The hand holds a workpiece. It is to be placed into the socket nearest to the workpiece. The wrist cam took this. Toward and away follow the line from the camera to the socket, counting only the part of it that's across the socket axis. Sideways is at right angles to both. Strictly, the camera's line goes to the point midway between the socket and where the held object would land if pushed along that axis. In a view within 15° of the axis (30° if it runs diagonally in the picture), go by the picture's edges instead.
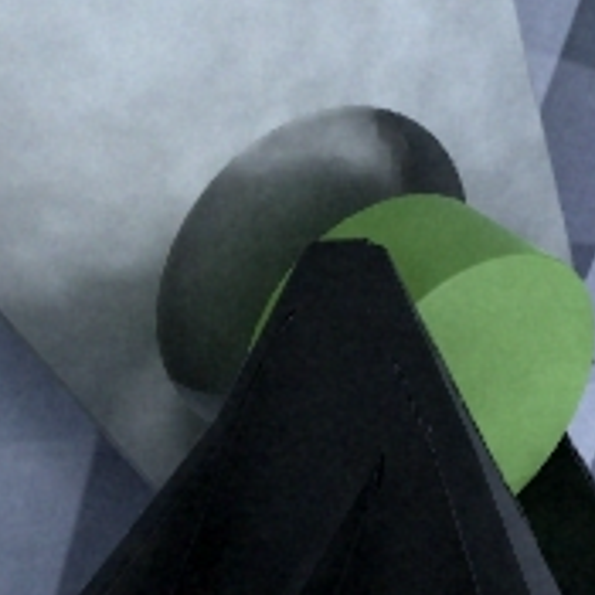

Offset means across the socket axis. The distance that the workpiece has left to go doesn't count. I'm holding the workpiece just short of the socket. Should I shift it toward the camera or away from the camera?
I should shift it toward the camera.

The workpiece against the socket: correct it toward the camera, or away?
toward the camera

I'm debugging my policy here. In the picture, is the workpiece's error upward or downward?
Downward

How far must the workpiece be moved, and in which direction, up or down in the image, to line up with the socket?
2 mm up

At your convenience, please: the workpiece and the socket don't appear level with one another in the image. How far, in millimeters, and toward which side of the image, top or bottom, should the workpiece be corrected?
Toward the top, 2 mm
